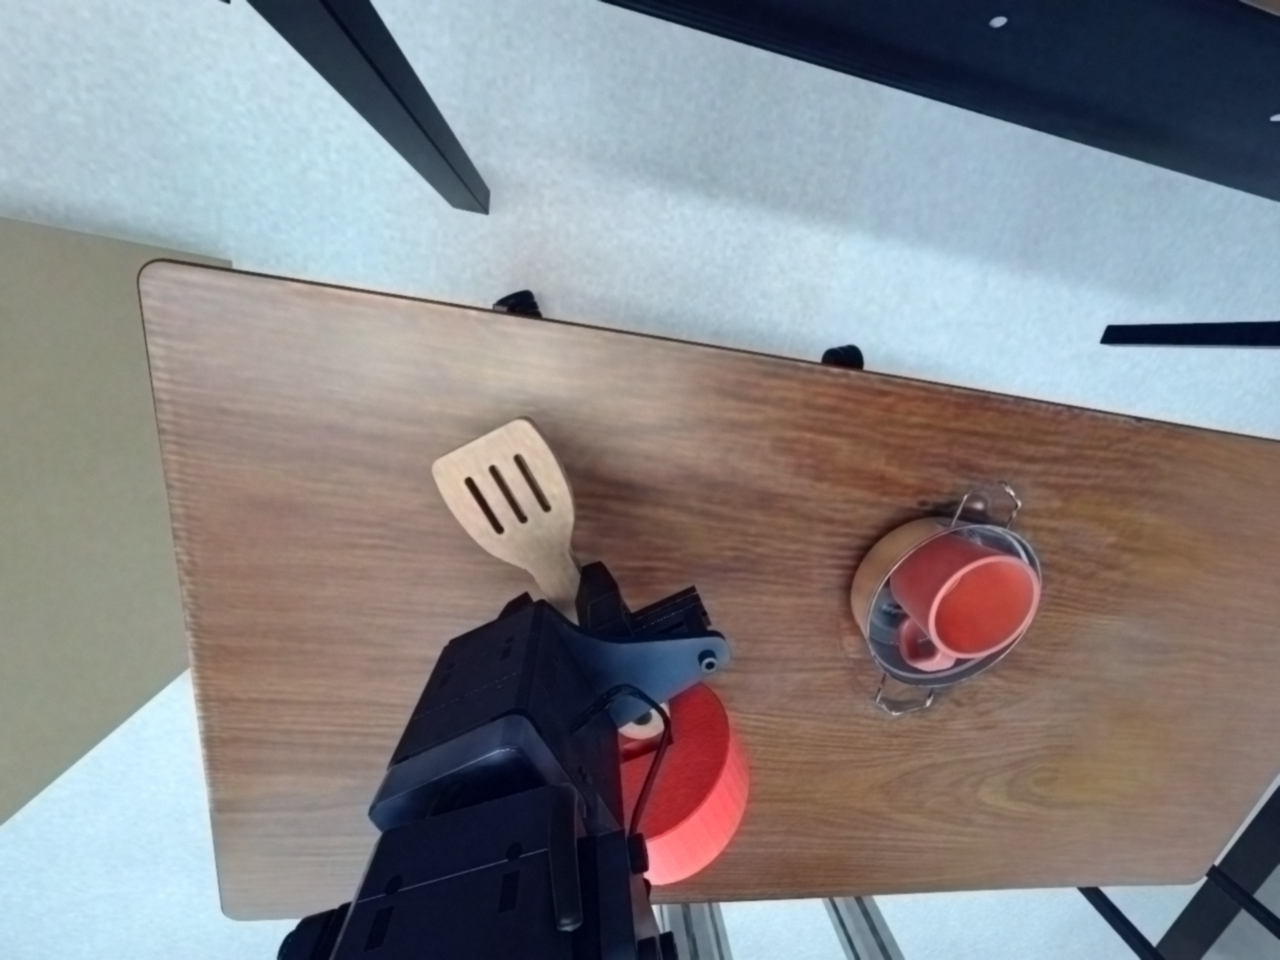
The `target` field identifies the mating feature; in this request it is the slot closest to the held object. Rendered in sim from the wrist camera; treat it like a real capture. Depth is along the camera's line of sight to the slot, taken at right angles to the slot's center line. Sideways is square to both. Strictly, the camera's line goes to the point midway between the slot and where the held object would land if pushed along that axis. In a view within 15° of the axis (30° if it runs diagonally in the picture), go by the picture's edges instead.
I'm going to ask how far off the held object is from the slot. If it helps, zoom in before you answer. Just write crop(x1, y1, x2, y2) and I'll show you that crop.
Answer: crop(580, 650, 730, 800)
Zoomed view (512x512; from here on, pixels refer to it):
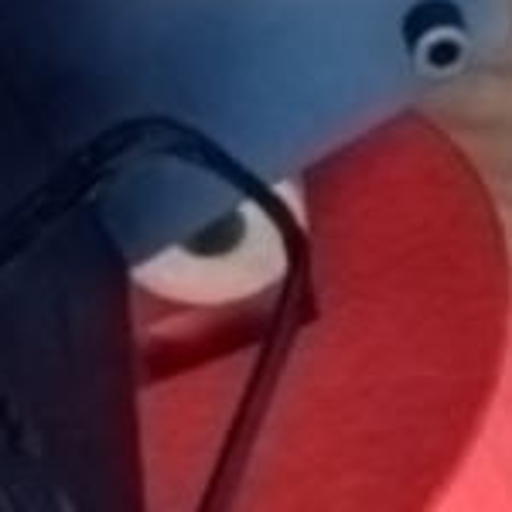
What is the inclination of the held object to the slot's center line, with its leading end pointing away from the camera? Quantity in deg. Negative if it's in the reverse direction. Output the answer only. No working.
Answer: -1
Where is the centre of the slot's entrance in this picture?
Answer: (223, 326)
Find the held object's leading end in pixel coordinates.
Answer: (247, 274)
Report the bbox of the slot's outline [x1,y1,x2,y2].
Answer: [130, 262, 320, 392]
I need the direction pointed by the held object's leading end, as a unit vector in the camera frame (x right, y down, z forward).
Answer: [0.41, 0.85, 0.32]
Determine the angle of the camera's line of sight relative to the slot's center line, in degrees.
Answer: 44
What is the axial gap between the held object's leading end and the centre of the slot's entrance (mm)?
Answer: 4.7
